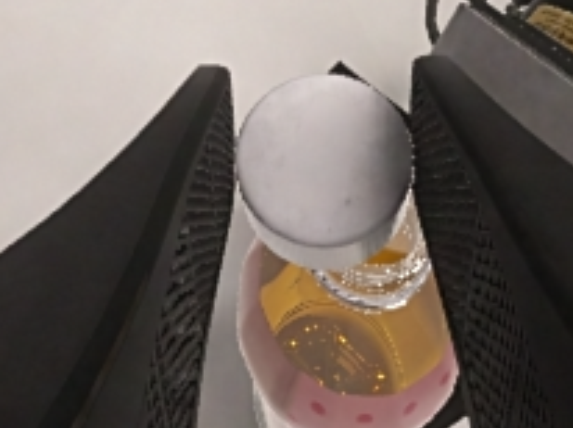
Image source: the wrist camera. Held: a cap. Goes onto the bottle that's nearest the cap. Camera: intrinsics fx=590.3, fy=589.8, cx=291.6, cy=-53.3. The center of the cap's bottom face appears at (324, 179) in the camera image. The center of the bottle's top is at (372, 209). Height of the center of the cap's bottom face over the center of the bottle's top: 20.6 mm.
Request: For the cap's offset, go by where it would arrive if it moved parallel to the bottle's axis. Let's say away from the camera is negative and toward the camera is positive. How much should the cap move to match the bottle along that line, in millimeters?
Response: -5.4 mm

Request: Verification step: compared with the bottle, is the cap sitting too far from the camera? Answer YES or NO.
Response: NO

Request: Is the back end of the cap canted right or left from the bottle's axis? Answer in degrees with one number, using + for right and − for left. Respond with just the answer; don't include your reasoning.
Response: -4
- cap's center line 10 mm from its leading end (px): (323, 155)
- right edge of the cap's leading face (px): (408, 198)
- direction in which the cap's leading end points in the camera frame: [0.07, 0.69, 0.72]
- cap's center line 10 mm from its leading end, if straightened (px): (327, 154)
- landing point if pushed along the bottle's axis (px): (320, 223)
